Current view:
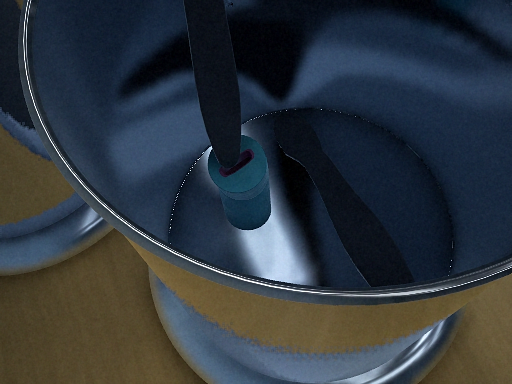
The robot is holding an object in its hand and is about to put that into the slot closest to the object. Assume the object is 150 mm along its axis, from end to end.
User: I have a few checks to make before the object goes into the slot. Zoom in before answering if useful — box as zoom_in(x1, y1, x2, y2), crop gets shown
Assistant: zoom_in(160, 30, 330, 200)
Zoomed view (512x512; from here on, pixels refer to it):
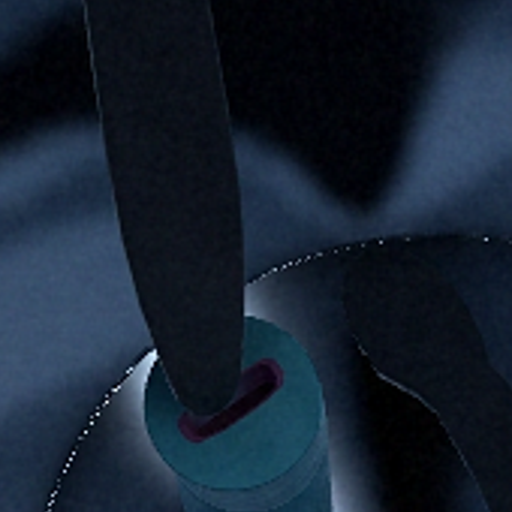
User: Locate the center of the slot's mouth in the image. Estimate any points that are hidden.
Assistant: (232, 401)
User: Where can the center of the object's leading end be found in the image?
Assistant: (212, 404)
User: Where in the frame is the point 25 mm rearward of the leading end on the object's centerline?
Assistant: (188, 249)
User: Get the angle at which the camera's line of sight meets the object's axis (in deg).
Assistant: 39.1
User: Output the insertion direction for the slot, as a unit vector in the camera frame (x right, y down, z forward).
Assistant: [0.05, 0.13, 0.99]
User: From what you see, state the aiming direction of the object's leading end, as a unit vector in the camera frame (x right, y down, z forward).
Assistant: [0.06, 0.58, 0.81]
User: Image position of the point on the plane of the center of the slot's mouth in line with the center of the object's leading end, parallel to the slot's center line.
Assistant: (214, 407)
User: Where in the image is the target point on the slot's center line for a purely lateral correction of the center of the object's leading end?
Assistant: (230, 398)
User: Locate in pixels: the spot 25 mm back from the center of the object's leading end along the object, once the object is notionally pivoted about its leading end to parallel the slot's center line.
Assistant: (188, 358)
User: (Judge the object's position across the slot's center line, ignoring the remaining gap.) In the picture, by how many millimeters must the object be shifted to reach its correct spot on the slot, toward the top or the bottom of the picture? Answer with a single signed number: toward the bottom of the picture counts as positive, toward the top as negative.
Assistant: -0.7 mm
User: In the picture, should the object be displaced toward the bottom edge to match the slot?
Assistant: No
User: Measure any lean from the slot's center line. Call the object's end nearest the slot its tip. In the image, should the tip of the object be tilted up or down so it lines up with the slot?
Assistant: up
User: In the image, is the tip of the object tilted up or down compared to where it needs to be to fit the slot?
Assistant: down
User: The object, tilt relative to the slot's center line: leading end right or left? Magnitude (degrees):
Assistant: 1.0 deg right
